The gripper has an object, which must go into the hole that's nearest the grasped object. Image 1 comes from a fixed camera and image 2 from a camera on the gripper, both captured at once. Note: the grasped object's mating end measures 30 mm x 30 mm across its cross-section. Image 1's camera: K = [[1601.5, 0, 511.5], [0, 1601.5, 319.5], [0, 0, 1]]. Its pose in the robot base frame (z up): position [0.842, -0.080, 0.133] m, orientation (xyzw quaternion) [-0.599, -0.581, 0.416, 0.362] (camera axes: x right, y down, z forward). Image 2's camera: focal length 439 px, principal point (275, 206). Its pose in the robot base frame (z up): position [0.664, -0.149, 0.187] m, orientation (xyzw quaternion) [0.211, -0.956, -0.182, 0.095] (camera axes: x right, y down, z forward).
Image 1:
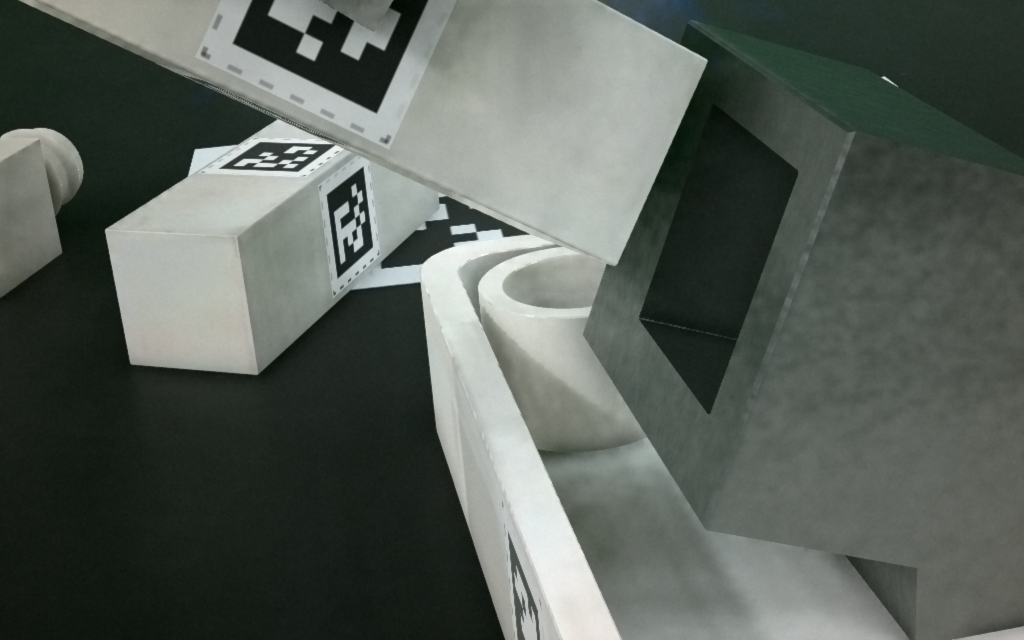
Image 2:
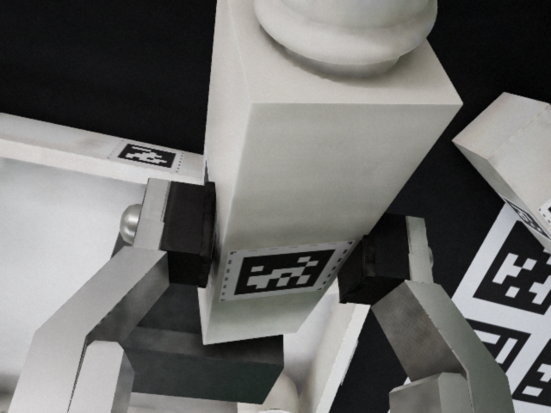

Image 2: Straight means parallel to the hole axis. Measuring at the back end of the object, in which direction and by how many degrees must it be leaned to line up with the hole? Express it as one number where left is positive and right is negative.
-2°
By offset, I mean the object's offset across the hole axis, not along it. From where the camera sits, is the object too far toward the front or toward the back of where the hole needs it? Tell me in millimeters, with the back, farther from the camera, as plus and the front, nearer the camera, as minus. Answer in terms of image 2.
-3 mm
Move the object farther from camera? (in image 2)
Yes
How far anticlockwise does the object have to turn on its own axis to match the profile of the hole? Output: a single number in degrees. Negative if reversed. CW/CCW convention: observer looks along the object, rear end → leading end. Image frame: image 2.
-13
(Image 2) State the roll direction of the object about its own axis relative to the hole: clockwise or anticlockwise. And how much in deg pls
Anticlockwise, 13 degrees
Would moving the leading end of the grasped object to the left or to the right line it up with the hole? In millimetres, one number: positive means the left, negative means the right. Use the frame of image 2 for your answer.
21
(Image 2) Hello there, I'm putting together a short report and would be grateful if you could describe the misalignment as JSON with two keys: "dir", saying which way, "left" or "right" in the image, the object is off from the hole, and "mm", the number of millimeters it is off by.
{"dir": "right", "mm": 21}
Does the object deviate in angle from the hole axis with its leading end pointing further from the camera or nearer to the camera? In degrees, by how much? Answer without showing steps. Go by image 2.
Further, 12 degrees
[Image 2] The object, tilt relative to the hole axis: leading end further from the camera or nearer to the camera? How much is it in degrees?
Further, 12 degrees
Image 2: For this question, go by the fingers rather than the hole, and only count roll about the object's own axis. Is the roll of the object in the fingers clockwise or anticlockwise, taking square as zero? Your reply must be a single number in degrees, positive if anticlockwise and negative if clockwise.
13
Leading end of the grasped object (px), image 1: (616, 153)
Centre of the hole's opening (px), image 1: (711, 252)
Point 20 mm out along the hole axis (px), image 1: (570, 219)
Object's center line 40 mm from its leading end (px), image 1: (366, 30)
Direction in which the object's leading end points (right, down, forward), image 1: [0.84, 0.36, 0.40]
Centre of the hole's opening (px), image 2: (179, 287)
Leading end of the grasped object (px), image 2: (244, 293)
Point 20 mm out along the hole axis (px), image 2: (186, 251)
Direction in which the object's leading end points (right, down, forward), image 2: [-0.19, 0.55, 0.82]
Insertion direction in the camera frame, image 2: [-0.25, 0.70, 0.67]
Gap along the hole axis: 10 mm
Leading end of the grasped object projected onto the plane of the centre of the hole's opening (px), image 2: (238, 309)
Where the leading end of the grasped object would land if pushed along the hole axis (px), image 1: (677, 168)
